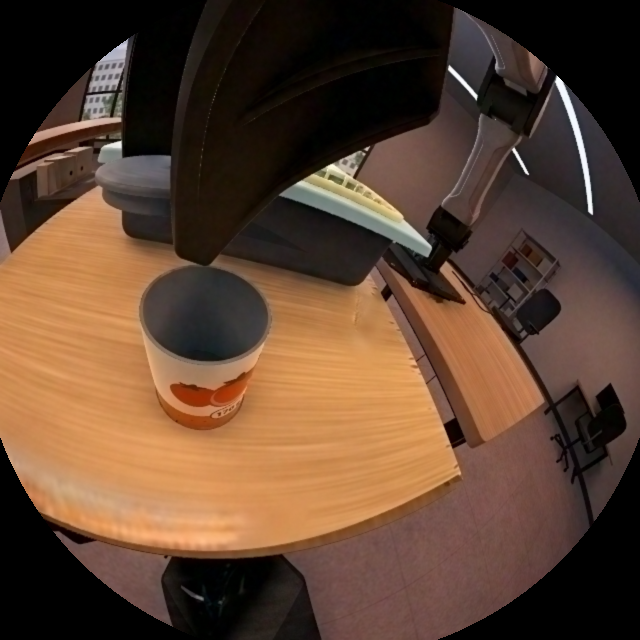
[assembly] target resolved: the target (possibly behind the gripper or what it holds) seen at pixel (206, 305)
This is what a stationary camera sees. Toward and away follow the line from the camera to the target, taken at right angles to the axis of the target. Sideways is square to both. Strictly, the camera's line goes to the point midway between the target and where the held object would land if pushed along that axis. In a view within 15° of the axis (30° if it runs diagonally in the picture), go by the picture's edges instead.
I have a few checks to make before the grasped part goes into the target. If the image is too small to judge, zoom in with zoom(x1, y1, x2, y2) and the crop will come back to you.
zoom(50, 70, 370, 390)
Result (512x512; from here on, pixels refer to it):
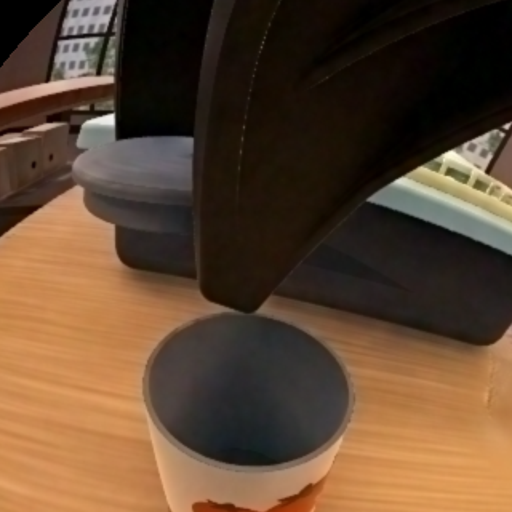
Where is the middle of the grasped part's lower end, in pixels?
(189, 193)
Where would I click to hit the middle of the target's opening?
(250, 376)
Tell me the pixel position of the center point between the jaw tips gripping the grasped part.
(173, 247)
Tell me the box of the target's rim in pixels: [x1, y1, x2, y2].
[147, 314, 349, 466]
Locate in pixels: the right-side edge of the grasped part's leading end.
(291, 208)
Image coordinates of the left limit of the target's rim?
(148, 374)
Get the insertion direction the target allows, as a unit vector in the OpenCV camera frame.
[-0.42, 0.67, 0.61]
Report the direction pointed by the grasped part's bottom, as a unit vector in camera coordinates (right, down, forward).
[-0.42, 0.69, 0.59]
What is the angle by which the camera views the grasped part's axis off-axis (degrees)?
73 degrees
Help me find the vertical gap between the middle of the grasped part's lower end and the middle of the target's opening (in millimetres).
29.2 mm
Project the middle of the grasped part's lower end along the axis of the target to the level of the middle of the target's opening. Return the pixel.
(178, 318)
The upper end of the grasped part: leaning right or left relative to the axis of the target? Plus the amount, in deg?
right, 1 degree
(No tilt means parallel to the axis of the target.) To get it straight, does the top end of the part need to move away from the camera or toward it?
Toward
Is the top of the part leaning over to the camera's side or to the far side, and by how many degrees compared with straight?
To the far side, 2 degrees.
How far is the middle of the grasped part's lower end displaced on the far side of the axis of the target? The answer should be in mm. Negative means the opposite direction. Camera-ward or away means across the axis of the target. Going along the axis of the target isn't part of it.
18.1
